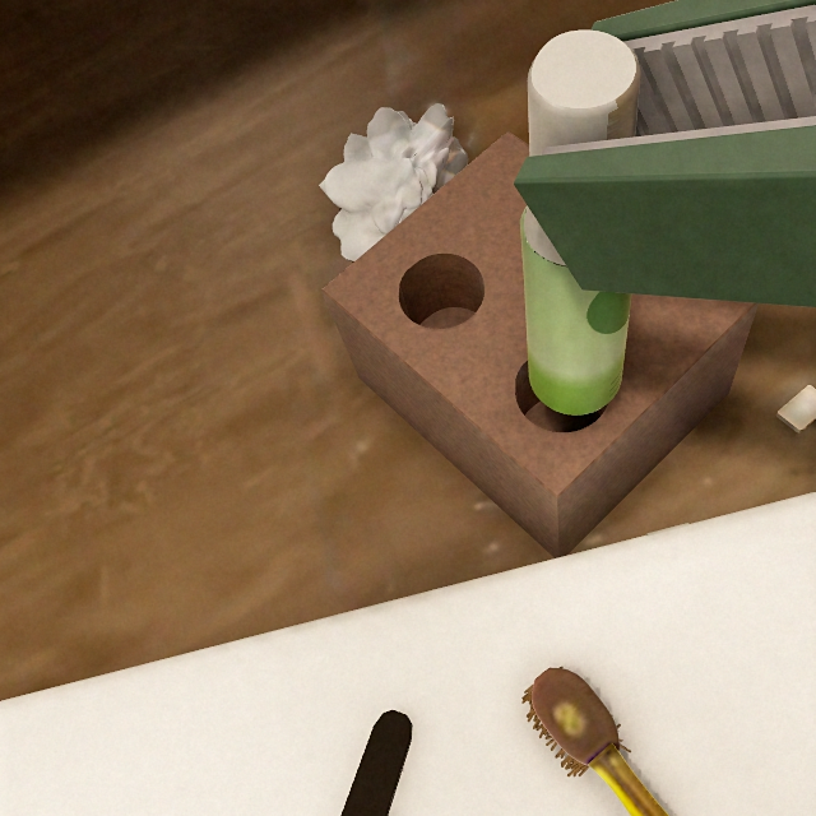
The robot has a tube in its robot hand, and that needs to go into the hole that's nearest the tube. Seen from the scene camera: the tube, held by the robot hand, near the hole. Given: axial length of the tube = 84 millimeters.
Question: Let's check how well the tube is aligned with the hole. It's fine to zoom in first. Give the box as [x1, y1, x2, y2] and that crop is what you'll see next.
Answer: [420, 250, 720, 550]
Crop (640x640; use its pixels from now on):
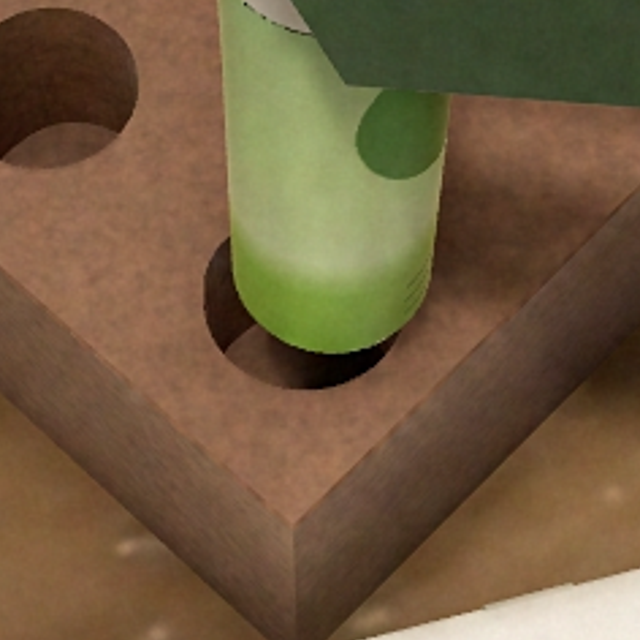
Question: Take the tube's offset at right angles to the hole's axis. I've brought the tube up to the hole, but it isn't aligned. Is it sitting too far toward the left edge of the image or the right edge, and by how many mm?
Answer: The right edge, 2.7 mm
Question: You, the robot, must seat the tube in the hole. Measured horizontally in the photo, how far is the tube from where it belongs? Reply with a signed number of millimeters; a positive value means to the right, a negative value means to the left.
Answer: +2.7 mm
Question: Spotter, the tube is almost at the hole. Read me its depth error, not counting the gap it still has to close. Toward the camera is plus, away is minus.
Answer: +1.0 mm
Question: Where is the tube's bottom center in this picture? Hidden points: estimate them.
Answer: (330, 271)
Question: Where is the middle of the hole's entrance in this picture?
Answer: (303, 295)
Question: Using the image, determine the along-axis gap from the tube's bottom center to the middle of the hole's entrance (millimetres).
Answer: 7.1
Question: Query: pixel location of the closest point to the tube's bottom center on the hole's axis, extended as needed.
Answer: (303, 263)
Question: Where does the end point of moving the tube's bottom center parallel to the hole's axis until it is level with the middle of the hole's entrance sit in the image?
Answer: (330, 303)
